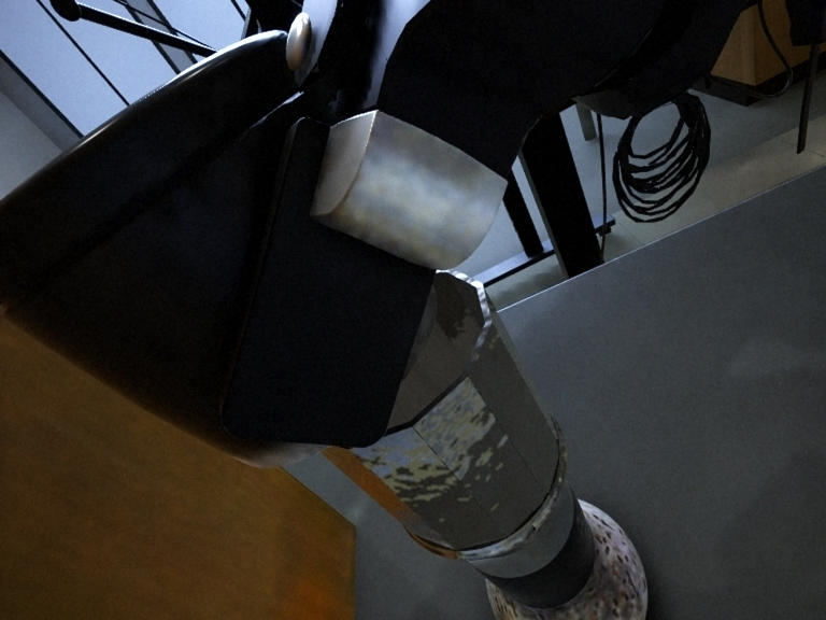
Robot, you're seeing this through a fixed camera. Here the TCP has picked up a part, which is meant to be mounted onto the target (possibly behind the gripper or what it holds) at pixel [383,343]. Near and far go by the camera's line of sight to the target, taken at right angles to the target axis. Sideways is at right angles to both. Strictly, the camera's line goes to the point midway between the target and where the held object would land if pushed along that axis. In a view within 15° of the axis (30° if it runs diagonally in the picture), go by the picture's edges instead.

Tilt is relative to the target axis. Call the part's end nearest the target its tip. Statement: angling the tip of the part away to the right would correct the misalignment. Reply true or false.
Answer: false
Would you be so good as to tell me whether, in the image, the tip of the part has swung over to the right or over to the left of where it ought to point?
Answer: It has swung 2° over to the right.
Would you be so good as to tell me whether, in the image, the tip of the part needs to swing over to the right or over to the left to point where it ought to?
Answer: It needs to swing 2° over to the left.
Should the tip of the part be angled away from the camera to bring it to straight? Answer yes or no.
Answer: yes
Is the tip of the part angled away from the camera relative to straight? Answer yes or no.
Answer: no
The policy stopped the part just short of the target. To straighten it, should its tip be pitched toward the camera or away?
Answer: Its tip should be pitched away from the camera.
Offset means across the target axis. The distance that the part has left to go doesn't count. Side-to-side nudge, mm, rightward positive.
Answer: 10.1 mm
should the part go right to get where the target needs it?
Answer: yes
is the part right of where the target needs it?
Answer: no
